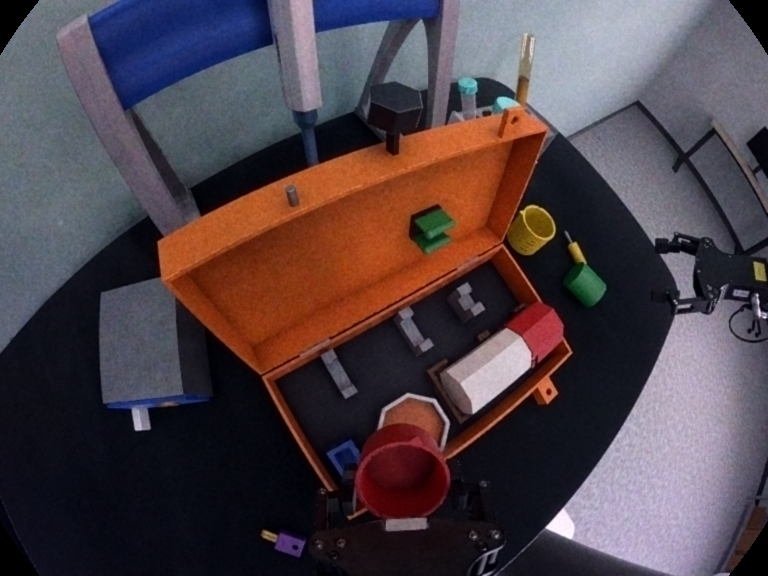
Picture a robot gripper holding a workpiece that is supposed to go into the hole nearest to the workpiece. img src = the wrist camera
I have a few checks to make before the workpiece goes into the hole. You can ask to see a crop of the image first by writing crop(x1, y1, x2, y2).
crop(300, 320, 520, 540)
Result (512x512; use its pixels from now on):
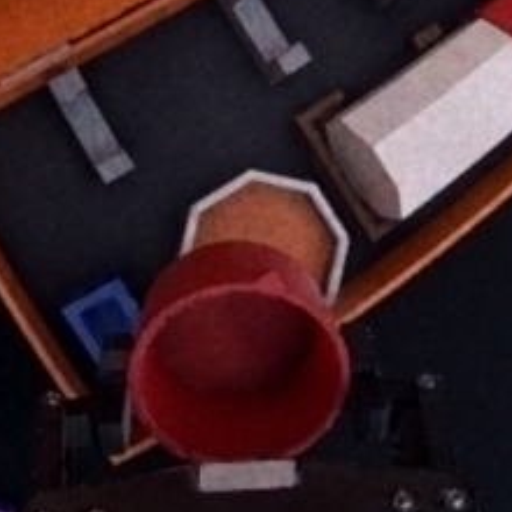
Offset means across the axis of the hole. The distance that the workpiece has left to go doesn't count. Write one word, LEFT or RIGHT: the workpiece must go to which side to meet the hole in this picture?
RIGHT
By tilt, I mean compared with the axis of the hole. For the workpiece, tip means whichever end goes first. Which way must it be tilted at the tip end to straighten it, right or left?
left
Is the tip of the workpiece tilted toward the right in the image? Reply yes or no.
yes
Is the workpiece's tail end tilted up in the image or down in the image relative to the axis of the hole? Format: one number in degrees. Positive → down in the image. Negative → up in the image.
10
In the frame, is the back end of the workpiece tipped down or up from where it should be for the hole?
down
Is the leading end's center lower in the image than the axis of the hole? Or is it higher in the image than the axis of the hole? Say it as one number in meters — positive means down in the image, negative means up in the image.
0.0143
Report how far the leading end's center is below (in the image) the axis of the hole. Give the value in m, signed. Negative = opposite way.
0.0143
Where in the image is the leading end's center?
(234,324)
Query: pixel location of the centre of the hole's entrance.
(265,256)
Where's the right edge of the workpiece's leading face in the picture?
(325,323)
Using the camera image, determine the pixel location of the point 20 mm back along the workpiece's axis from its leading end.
(236,349)
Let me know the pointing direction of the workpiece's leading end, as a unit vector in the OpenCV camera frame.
[0.02, 0.17, 0.98]
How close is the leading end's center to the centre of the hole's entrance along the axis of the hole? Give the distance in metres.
Unclear from nearly end-on: probably 0.0470 to 0.0770 m. A look from the side would settle it.
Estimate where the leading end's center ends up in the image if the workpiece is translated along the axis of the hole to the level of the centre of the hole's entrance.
(203,294)
